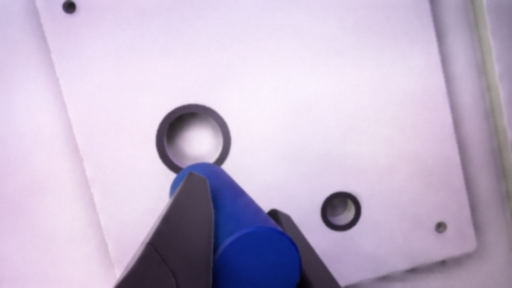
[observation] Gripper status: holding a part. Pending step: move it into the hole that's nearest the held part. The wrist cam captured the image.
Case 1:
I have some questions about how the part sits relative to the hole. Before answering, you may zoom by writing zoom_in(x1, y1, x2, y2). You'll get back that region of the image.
zoom_in(80, 38, 330, 288)
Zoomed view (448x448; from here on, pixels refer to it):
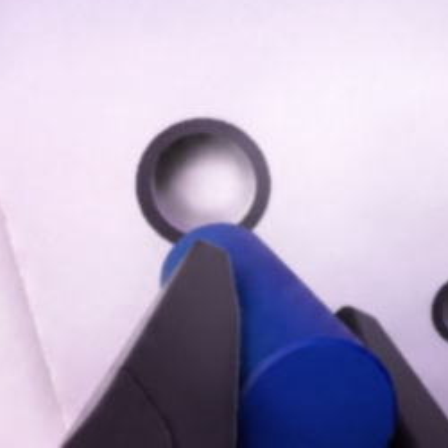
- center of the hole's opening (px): (203, 185)
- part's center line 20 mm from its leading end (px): (249, 324)
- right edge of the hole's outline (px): (256, 184)
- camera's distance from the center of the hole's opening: 17.1 cm
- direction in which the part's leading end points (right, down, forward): [-0.28, -0.19, 0.94]
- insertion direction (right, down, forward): [-0.07, -0.13, 0.99]
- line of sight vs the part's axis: 19°
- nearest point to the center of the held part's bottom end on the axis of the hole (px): (195, 212)
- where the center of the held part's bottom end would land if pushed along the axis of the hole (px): (221, 241)
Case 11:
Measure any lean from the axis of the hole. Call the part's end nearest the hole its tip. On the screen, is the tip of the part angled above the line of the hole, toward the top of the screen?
Yes
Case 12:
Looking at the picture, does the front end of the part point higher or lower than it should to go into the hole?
higher
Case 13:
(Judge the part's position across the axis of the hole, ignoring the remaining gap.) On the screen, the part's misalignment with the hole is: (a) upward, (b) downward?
(b) downward
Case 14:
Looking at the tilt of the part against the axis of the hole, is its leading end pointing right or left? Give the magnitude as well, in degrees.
12° left
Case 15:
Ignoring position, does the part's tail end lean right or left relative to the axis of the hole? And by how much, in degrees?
12° right
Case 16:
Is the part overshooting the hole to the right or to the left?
right
